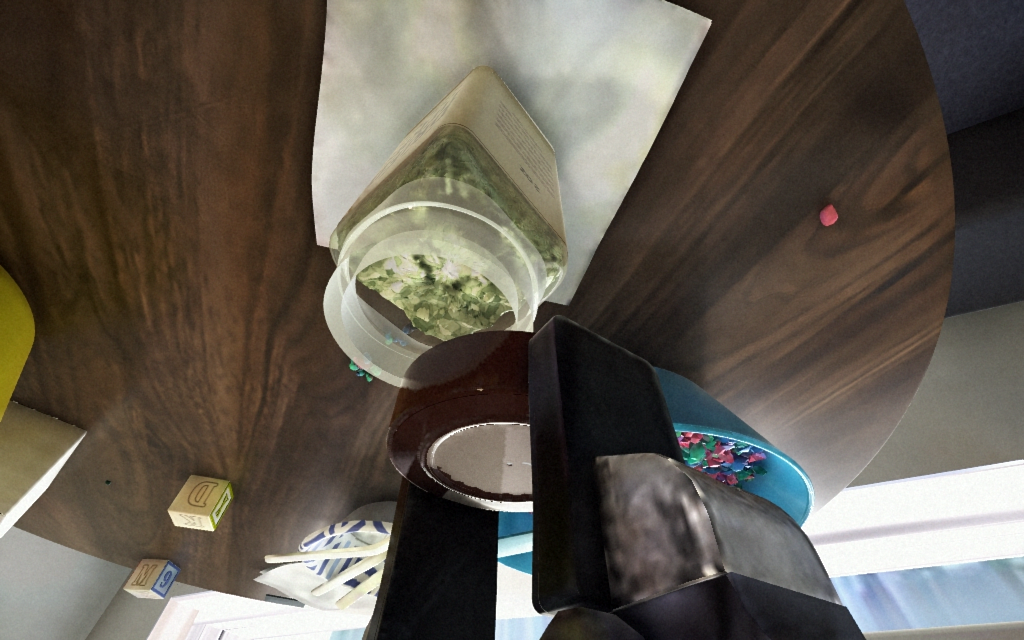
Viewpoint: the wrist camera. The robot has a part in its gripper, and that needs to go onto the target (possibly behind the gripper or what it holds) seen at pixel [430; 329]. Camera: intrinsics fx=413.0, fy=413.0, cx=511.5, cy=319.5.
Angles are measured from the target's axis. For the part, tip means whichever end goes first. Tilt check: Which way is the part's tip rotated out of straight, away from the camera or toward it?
The tip is rotated 3° toward the camera.

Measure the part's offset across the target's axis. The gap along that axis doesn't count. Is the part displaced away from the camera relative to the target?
Yes

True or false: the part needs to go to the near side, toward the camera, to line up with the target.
True

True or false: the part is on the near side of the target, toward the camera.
False

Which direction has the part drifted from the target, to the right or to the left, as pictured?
It has drifted to the right.

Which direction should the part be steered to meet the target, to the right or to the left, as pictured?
It should be steered to the left.
